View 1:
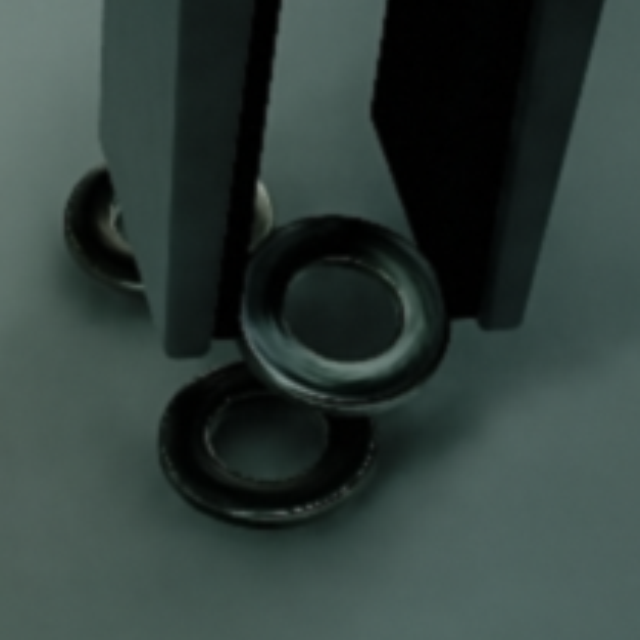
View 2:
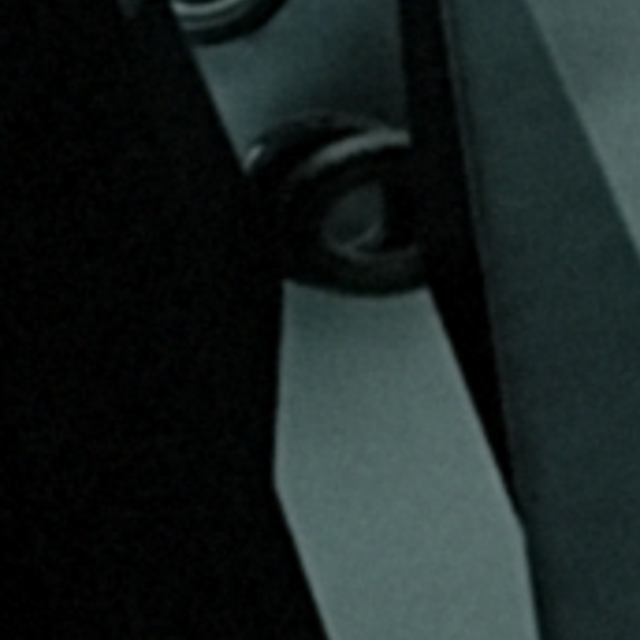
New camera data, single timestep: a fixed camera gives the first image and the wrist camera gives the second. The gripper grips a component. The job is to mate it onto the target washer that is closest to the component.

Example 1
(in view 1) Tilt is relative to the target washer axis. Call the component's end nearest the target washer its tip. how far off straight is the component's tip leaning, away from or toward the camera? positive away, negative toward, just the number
+14°
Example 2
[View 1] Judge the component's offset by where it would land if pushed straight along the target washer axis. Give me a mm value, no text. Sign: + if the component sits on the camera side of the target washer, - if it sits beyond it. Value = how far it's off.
-5.6
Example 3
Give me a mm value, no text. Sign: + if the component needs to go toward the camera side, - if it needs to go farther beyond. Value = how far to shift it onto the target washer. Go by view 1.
5.6
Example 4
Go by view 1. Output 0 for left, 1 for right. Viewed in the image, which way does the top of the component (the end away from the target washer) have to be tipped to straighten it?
0
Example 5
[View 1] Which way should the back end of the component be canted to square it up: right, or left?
It should be canted left.
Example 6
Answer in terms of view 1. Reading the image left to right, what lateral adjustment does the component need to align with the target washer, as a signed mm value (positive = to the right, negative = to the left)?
-6.0 mm
